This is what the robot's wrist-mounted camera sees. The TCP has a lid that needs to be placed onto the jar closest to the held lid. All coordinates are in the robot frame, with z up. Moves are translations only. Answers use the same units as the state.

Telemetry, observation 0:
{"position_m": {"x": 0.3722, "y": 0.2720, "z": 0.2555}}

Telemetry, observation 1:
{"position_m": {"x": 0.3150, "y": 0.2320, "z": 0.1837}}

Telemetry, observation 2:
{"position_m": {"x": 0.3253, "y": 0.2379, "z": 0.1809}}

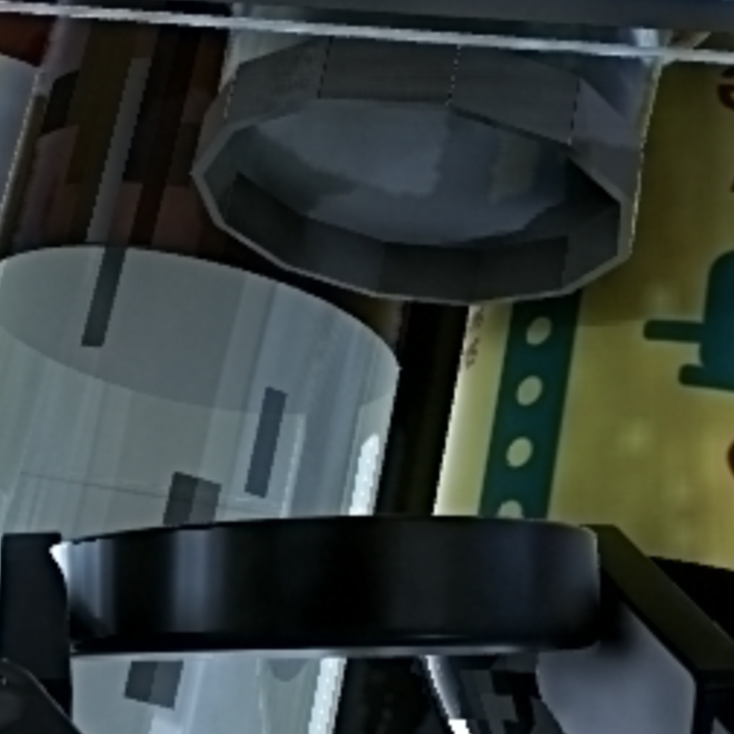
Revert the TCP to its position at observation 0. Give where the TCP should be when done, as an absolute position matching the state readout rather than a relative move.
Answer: {"x": 0.3722, "y": 0.2720, "z": 0.2555}
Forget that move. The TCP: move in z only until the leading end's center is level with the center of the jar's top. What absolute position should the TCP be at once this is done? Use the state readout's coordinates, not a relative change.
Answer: {"x": 0.3253, "y": 0.2379, "z": 0.1384}
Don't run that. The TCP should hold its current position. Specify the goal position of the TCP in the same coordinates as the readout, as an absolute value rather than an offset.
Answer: {"x": 0.3253, "y": 0.2379, "z": 0.1809}
